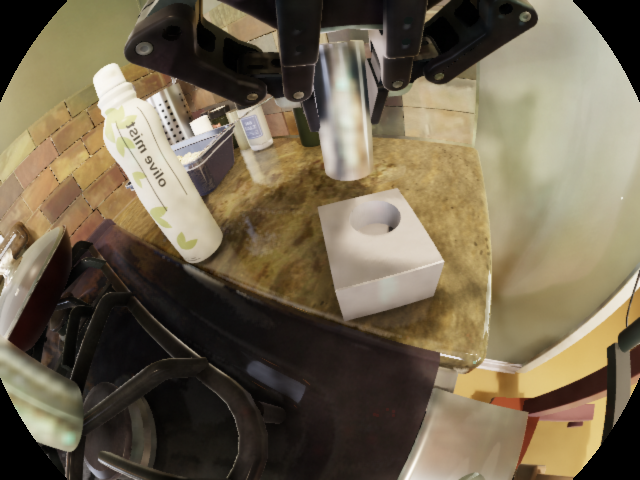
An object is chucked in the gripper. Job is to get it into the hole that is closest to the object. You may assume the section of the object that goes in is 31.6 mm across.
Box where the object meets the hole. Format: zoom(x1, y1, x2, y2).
zoom(180, 10, 520, 350)
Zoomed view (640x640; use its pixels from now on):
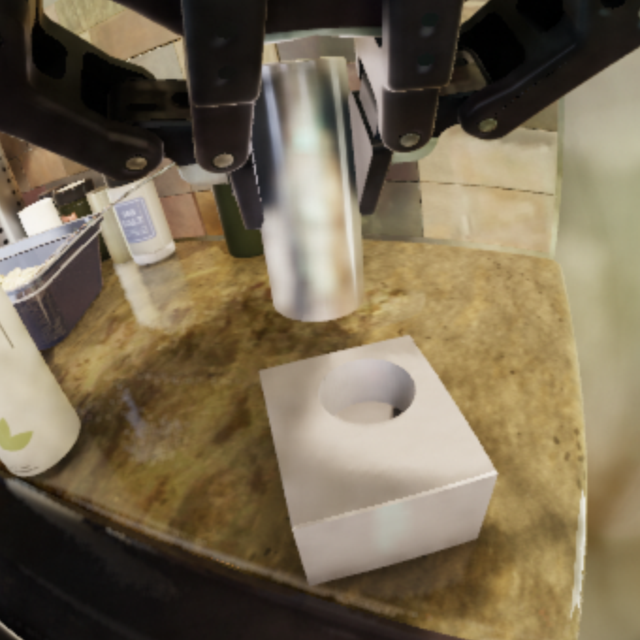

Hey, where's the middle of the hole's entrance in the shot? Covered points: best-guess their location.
(366, 388)

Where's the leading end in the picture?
(318, 299)

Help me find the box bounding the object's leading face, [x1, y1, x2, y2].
[273, 279, 364, 322]

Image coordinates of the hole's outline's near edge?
(372, 424)

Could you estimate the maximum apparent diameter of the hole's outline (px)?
97 px

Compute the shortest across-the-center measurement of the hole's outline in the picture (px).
65 px

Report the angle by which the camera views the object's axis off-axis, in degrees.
62 deg

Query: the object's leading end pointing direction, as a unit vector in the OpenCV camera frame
[0.16, 0.70, 0.70]

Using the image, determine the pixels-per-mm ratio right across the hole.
2.7

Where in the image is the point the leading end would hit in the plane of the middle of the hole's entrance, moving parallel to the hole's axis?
(330, 371)

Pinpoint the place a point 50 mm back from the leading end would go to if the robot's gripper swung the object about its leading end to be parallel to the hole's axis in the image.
(293, 157)

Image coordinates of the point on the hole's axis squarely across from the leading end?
(360, 313)

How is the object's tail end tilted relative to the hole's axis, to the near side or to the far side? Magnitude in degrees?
far side, 1 deg

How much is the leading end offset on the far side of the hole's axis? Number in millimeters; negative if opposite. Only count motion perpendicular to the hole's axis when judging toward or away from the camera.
+12.2

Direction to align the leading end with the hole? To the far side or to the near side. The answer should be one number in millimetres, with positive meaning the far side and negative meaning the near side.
-12.2

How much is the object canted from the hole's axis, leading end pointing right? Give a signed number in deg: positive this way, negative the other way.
-3

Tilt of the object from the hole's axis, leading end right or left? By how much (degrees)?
left, 3 deg

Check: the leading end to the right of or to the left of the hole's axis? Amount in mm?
left, 13.1 mm

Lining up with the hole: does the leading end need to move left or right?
right
